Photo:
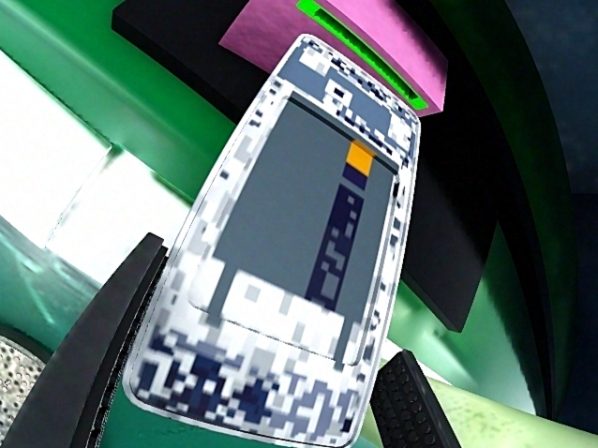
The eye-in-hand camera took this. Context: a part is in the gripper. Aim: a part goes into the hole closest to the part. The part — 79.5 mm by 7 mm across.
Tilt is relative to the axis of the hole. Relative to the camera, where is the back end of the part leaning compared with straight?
Toward the camera

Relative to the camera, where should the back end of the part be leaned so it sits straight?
Away from the camera

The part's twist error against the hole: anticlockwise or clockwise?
The twist error is anticlockwise.

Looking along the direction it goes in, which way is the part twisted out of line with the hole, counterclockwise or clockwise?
It's twisted 10° counterclockwise out of line.

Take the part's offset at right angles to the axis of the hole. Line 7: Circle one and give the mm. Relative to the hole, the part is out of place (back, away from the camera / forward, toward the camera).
Forward, toward the camera, 2 mm

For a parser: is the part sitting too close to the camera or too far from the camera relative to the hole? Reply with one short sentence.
It is too close to the camera.
